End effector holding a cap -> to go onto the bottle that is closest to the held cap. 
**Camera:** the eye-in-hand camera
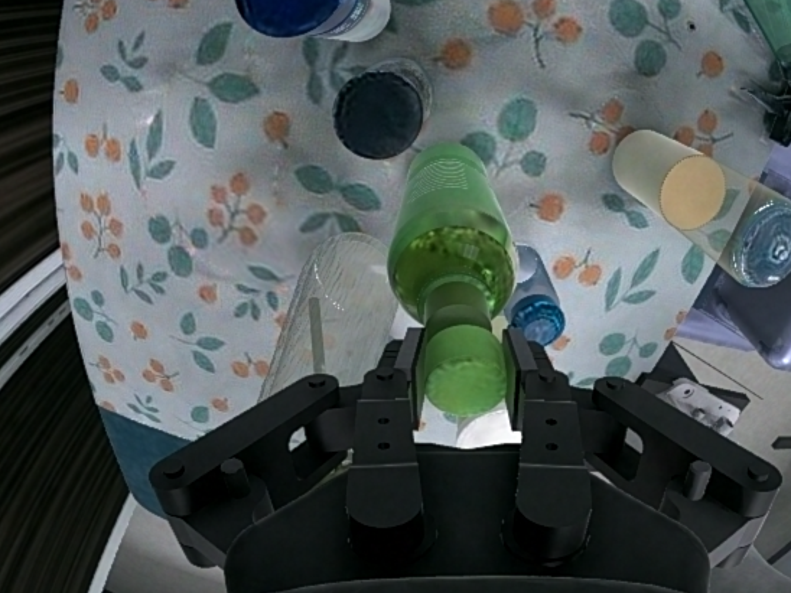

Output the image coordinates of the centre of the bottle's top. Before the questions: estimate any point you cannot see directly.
(458, 333)
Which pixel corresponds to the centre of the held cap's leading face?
(464, 356)
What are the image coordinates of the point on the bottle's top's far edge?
(460, 359)
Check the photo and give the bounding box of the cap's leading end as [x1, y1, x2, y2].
[424, 324, 503, 384]
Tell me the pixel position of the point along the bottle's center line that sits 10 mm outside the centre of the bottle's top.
(459, 349)
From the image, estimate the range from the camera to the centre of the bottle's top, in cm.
16.7 cm
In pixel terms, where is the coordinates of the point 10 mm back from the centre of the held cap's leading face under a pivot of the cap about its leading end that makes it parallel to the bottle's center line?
(465, 374)
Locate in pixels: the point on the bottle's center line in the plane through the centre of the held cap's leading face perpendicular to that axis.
(459, 346)
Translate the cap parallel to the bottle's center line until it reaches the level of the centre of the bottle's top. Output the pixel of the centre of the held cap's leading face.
(462, 342)
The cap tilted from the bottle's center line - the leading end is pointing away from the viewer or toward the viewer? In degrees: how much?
toward, 1 degree
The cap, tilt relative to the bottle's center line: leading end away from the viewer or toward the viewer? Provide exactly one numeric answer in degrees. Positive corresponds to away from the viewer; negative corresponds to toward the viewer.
-1
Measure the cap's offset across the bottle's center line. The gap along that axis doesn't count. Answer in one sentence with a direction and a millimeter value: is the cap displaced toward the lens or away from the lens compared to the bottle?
It is displaced 5 mm away from the lens.
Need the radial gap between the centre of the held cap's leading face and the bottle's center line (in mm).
5 mm
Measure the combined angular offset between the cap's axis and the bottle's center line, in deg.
1 degree
